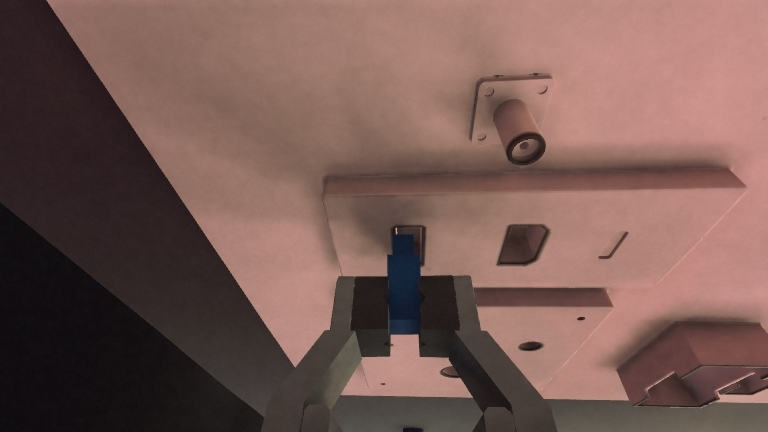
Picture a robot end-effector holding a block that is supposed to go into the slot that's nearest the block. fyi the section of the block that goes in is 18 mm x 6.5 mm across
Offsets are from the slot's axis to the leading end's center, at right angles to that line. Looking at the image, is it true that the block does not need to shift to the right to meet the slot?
No

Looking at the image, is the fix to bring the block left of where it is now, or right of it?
The fix is to bring it right.

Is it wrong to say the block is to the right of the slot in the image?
Yes

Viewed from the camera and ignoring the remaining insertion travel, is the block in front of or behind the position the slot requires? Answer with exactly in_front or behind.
in_front
